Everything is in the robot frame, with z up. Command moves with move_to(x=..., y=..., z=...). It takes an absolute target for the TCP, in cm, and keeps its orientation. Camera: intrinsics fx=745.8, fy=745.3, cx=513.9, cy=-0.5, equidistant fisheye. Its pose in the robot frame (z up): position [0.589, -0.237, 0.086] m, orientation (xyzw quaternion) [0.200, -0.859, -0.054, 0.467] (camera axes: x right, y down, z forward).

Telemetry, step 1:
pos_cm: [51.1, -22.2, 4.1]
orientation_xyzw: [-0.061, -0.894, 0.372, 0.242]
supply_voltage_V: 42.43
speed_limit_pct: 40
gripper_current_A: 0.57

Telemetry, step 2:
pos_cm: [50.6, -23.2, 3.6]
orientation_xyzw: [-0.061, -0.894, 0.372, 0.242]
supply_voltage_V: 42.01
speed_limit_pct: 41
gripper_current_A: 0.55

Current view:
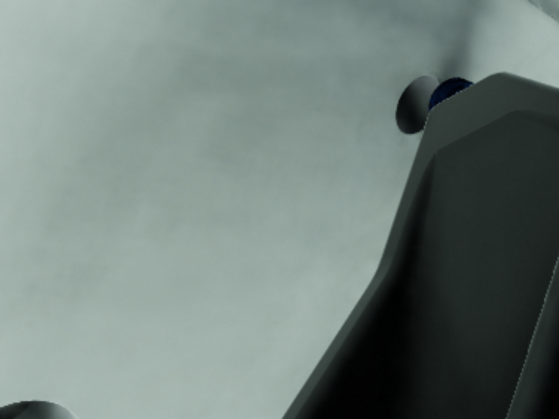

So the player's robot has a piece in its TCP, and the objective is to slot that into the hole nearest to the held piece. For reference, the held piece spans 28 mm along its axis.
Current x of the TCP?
50.6 cm
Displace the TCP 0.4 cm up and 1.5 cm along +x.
move_to(x=52.1, y=-23.2, z=4.0)
